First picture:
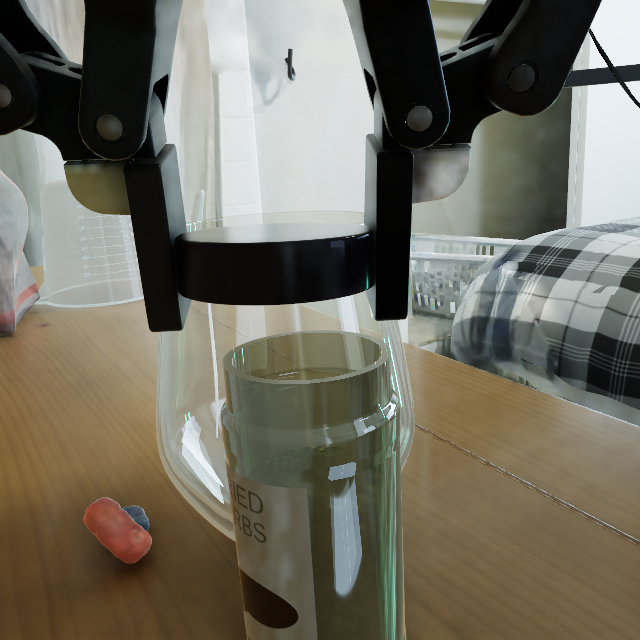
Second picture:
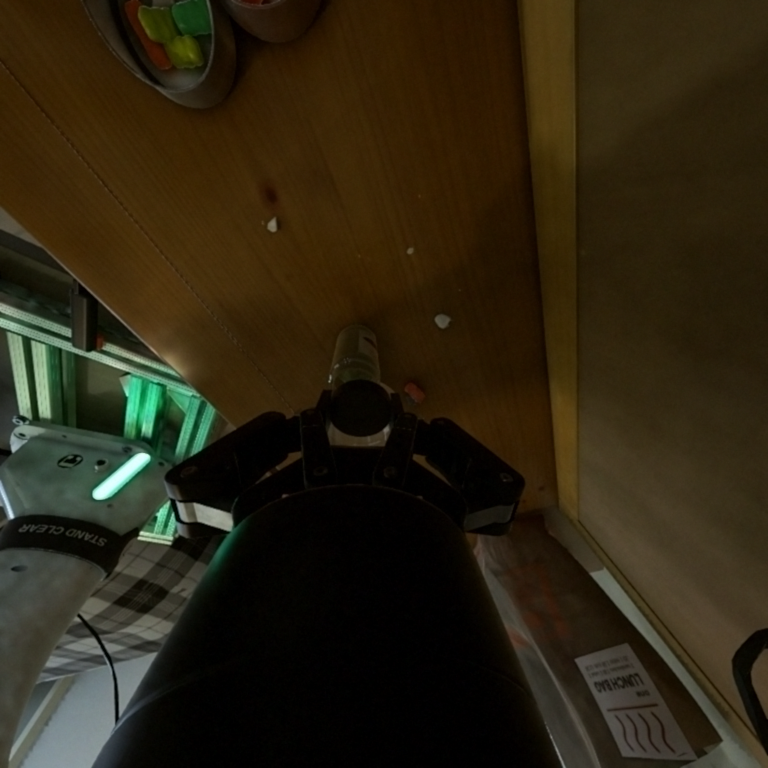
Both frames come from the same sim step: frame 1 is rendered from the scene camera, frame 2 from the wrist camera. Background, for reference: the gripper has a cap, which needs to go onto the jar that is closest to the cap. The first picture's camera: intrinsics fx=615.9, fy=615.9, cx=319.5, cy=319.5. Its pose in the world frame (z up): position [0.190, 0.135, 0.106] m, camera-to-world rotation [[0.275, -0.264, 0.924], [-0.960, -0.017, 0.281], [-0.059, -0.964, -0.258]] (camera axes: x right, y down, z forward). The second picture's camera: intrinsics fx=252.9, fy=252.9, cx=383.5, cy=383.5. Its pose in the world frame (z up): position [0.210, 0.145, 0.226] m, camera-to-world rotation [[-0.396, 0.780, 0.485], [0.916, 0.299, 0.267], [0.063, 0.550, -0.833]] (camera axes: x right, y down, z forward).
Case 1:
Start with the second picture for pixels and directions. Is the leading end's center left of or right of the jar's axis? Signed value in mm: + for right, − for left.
5.4

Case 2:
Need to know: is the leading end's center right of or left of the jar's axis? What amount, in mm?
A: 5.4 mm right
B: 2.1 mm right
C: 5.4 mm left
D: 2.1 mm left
A

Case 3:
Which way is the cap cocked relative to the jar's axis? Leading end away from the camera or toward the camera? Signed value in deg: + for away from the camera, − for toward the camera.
-1

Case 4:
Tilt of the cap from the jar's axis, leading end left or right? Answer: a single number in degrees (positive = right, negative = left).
1

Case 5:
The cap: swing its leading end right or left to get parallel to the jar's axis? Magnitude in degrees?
1 degree left
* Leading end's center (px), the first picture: [278, 284]
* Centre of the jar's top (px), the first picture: [306, 353]
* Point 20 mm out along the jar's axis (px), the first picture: [300, 267]
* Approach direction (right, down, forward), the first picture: [0.06, 0.96, 0.26]
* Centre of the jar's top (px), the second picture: [354, 389]
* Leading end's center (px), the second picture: [361, 404]
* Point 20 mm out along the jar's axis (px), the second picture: [353, 405]
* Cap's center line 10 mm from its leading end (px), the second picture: [360, 413]
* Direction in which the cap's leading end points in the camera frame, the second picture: [-0.04, -0.57, 0.82]
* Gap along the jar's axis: 16.1 mm
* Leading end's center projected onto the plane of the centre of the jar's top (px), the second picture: [361, 391]
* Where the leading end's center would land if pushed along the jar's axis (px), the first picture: [283, 352]

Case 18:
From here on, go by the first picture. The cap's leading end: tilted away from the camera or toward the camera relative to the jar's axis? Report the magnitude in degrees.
1 degree toward

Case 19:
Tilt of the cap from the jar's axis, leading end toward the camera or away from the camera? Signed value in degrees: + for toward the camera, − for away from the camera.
1
